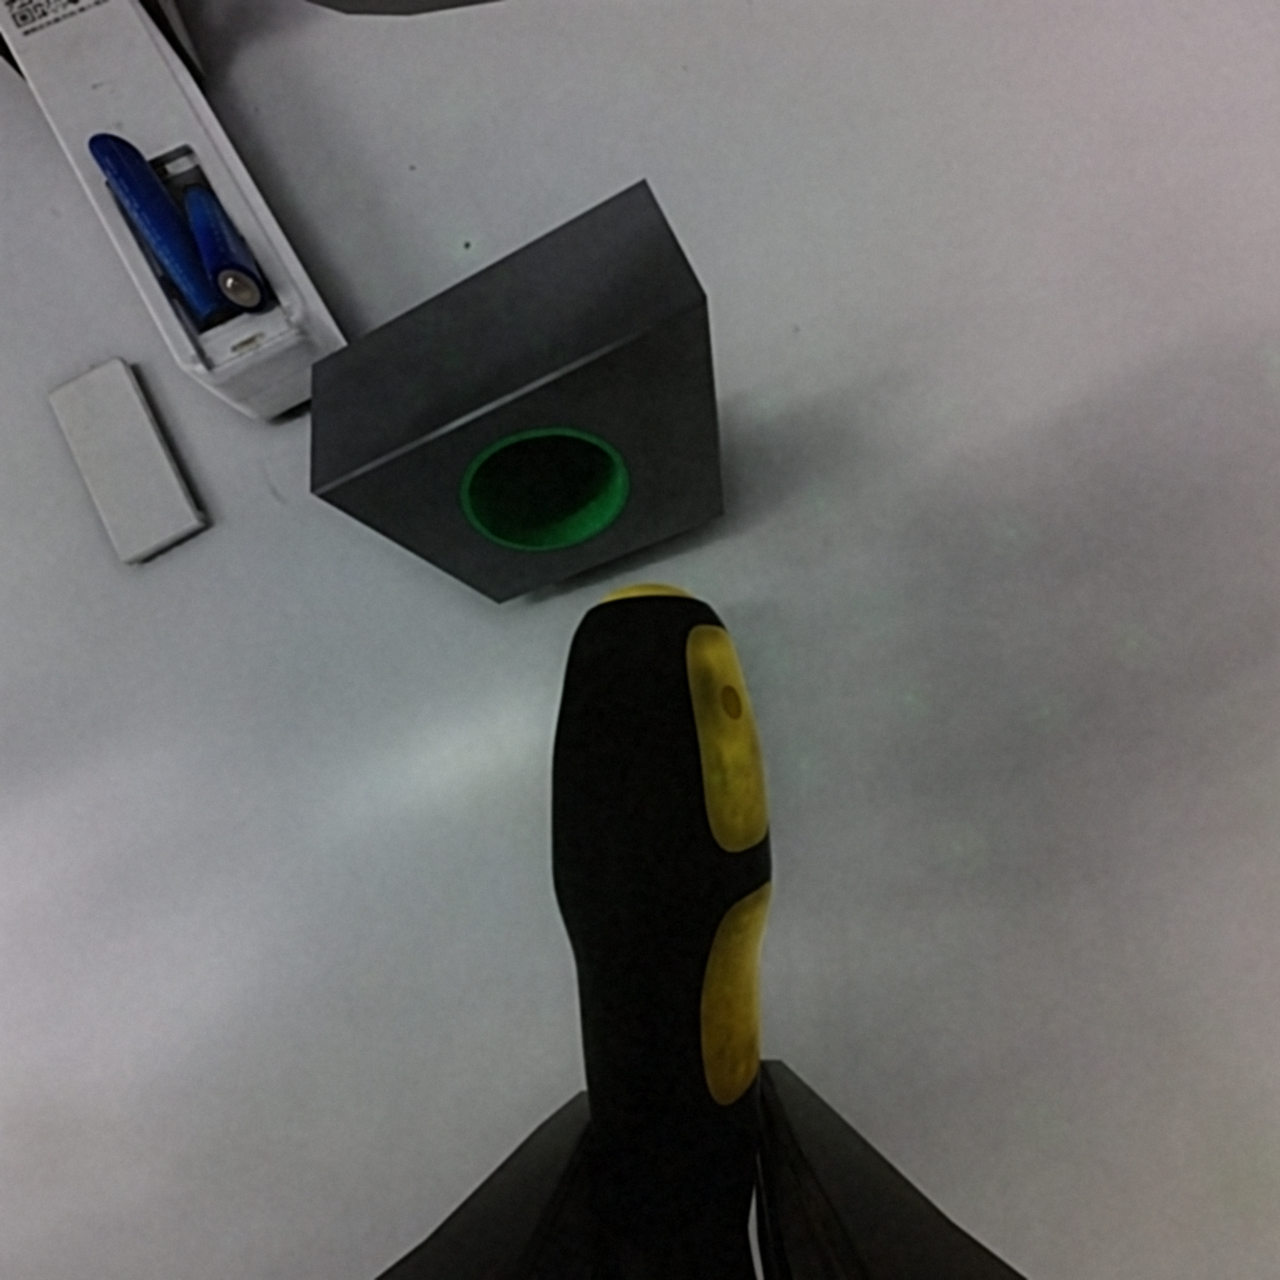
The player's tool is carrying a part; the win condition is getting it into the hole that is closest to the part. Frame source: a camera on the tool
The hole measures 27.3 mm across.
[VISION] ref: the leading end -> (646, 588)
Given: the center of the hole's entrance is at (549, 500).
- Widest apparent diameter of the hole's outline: 154 px
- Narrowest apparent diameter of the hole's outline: 109 px
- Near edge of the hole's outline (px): (525, 437)
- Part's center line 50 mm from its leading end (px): (669, 1010)
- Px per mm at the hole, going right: 5.5
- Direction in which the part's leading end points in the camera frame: [-0.05, -0.99, 0.15]

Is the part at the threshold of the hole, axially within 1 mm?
No
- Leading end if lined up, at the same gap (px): (583, 637)
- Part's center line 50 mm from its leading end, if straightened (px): (795, 1060)
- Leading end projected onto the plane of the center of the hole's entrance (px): (598, 436)

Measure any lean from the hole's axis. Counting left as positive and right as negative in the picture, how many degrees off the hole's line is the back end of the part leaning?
13°

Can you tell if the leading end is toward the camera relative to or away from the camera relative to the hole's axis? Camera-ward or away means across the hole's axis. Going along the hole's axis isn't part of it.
Toward

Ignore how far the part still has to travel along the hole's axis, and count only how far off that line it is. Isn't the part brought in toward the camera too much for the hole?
Yes

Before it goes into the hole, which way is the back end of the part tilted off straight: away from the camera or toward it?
The back end is tilted 11° away from the camera.

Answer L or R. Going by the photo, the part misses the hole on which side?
R

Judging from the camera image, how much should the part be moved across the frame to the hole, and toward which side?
10.8 mm toward the left
